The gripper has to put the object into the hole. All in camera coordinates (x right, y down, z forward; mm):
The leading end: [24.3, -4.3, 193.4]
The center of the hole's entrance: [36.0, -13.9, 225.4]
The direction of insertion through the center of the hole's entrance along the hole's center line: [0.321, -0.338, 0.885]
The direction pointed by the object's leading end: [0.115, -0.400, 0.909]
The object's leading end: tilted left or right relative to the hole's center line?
left
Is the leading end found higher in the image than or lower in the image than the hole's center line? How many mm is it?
higher, 2 mm
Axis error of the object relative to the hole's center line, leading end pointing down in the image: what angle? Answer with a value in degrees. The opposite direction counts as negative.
-2.8
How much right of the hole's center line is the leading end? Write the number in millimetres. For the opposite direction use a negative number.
0
